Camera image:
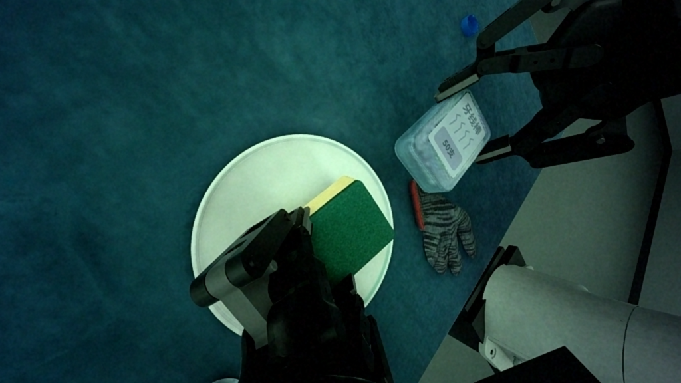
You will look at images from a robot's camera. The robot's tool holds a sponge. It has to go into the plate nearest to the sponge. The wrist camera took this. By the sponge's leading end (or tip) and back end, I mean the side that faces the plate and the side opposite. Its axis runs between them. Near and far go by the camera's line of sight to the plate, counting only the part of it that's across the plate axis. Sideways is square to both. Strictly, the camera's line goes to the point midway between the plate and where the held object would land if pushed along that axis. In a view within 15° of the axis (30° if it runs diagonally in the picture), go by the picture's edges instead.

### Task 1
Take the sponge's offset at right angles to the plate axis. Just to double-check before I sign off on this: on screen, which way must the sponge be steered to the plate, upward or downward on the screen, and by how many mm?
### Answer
Downward, 1.9 mm
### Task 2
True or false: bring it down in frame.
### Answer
True
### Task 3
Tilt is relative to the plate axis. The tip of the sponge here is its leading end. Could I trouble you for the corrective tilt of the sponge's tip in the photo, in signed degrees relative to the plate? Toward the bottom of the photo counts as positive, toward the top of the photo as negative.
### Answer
+12°
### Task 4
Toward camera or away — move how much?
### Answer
1.7 mm away from the camera.
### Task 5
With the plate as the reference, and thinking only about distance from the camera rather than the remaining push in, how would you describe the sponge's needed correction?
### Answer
Further from the camera
